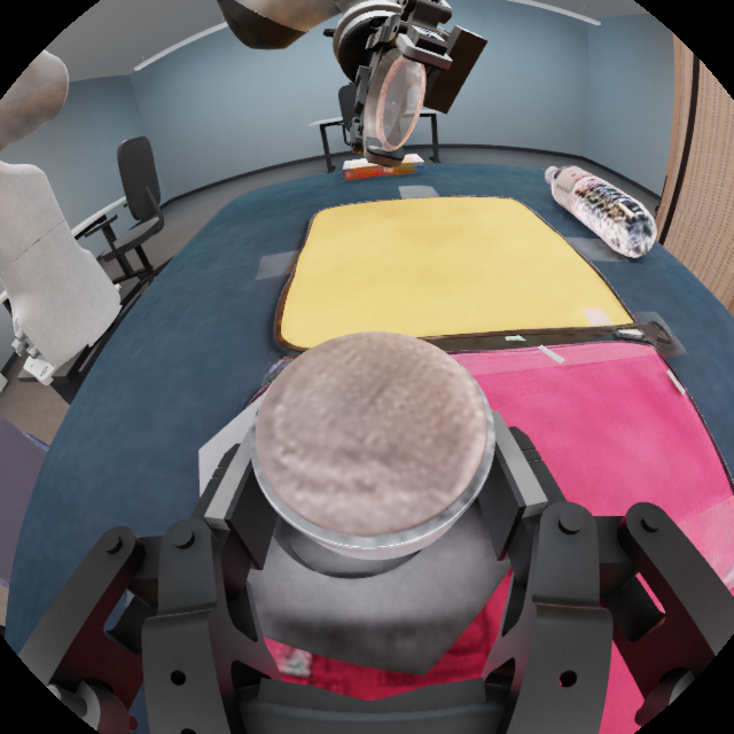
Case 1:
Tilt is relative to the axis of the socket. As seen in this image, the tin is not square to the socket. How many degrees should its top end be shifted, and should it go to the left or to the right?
2 degrees, to the left
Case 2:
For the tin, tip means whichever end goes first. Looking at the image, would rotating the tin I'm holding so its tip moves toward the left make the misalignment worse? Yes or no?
Yes
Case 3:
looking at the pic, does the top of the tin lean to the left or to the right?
right
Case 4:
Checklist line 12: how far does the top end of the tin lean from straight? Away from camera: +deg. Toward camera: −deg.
-3°
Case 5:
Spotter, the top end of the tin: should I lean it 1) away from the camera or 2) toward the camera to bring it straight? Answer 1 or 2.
1
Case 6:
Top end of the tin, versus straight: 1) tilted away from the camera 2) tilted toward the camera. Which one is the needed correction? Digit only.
1
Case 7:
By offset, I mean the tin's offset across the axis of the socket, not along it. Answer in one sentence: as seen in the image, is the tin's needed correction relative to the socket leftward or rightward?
Its needed correction is leftward.
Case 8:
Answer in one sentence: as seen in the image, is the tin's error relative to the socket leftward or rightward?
Its error is rightward.
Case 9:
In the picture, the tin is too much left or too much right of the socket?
Too much right
